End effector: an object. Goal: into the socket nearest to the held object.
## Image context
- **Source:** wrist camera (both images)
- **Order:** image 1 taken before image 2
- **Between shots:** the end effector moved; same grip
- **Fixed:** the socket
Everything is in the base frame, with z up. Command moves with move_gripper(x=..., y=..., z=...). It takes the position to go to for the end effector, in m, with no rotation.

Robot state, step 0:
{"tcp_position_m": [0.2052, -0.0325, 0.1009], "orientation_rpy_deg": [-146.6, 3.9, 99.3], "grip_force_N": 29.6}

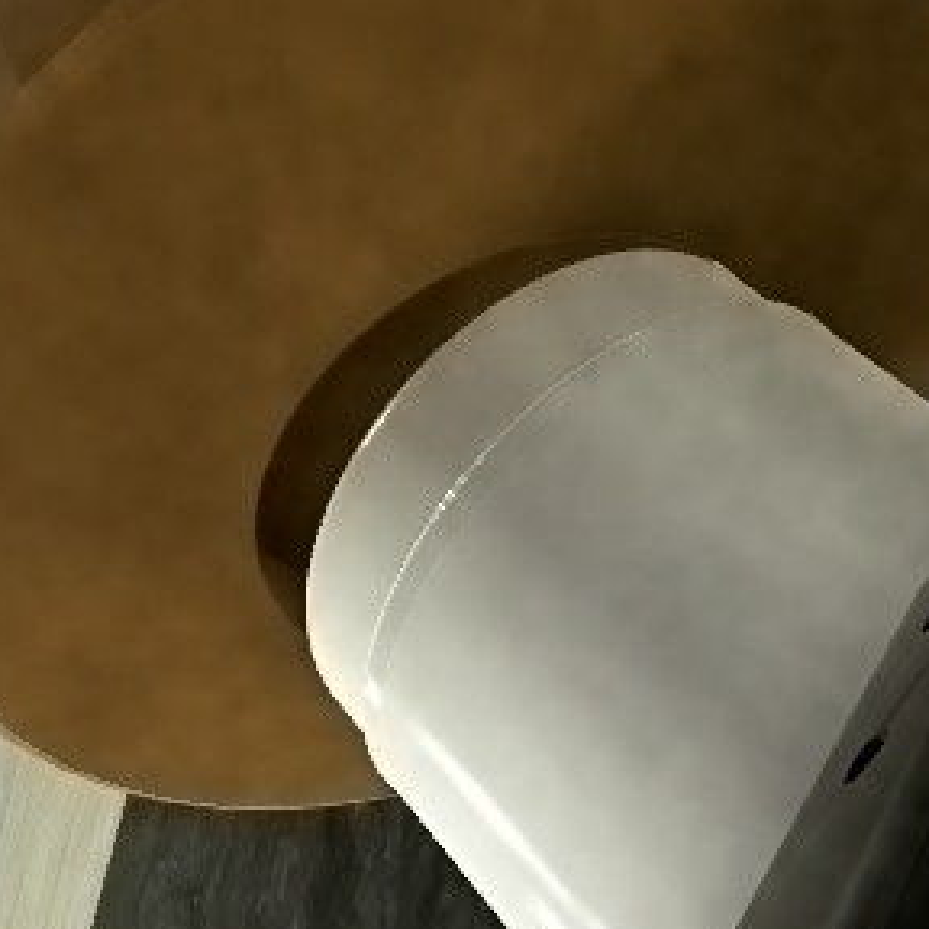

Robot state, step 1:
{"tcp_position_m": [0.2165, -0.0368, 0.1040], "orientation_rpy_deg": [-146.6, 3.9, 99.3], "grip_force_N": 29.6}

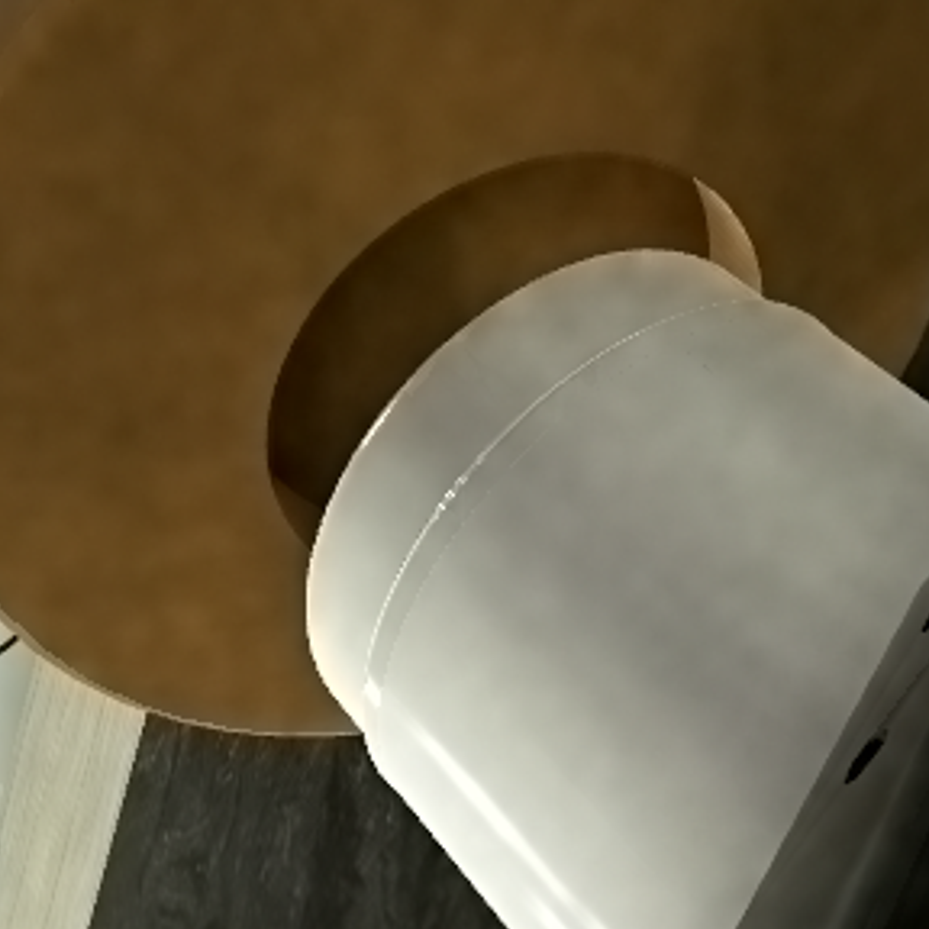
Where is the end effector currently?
[0.2165, -0.0368, 0.1040]
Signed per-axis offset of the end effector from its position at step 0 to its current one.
[0.0113, -0.0043, 0.0031]
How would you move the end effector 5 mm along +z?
move_gripper(x=0.2165, y=-0.0368, z=0.1090)
